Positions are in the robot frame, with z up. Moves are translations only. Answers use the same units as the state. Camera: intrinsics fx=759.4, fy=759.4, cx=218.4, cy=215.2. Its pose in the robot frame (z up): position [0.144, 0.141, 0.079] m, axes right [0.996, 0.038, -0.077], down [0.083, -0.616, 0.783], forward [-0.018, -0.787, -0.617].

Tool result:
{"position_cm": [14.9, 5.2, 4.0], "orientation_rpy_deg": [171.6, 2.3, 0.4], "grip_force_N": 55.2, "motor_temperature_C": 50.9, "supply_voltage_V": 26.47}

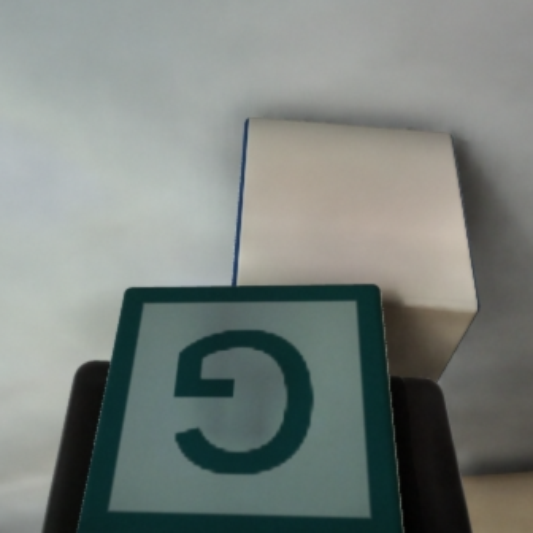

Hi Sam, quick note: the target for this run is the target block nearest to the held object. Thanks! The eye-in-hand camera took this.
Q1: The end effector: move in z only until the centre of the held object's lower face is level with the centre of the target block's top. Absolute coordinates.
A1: [14.9, 5.2, 3.8]
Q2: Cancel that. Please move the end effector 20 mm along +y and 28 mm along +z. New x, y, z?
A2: [14.9, 7.2, 6.8]
